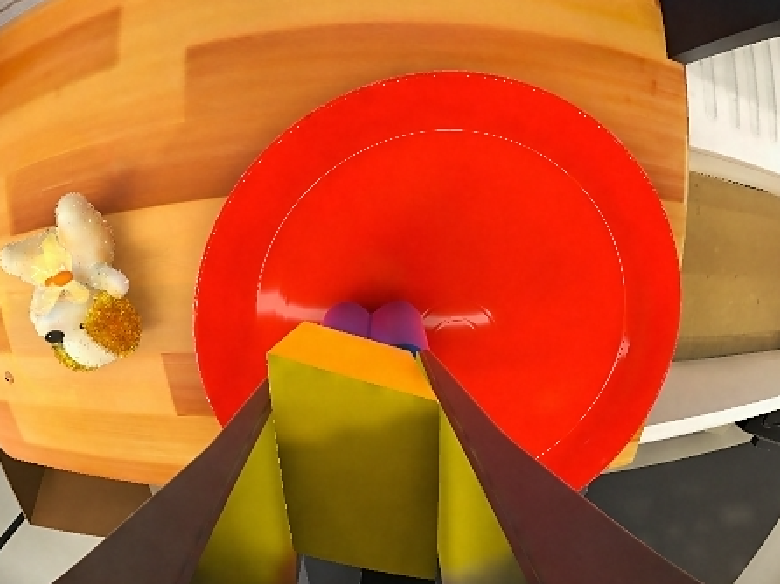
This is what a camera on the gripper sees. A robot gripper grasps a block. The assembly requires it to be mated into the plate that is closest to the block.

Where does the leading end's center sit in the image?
x=361, y=408
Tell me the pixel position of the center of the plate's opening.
x=464, y=360
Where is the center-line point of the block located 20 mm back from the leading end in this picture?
x=360, y=439
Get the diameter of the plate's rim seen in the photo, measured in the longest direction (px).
486
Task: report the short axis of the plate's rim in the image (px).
451
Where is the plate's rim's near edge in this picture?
x=404, y=81
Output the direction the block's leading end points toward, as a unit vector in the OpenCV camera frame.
[-0.03, -0.13, 0.99]
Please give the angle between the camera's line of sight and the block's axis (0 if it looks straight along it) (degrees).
19.6
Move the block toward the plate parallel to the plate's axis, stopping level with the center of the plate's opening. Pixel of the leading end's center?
x=363, y=363
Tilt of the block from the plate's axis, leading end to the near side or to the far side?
far side
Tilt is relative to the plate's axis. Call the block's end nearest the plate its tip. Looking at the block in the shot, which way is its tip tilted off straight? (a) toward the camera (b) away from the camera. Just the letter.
b
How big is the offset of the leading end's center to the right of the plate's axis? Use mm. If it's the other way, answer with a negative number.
-32.5
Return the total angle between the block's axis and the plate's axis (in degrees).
12.6
